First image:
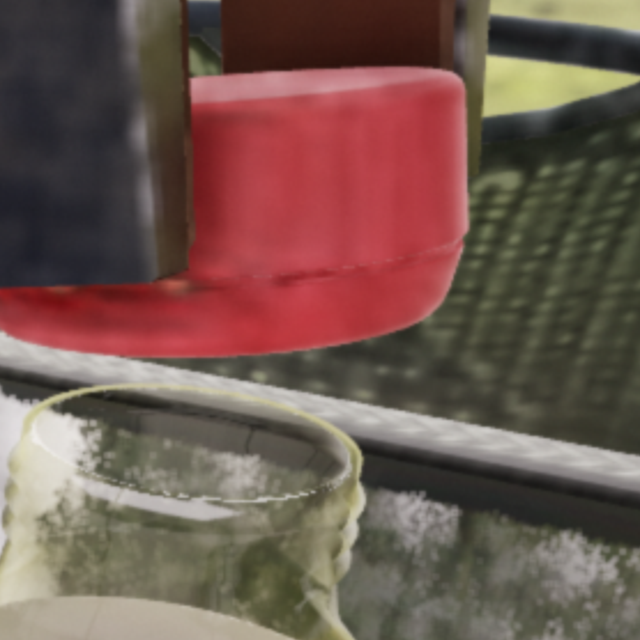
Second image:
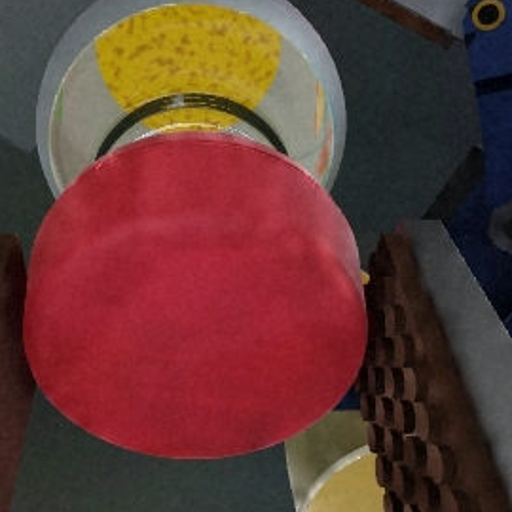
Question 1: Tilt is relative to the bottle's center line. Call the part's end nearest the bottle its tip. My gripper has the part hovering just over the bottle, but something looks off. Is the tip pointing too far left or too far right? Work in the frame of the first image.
Too far right.

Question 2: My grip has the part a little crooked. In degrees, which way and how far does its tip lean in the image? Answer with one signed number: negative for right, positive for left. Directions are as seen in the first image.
-8°

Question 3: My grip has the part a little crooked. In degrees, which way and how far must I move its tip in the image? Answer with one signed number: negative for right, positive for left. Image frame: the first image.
8°

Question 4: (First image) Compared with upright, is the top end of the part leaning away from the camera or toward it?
away
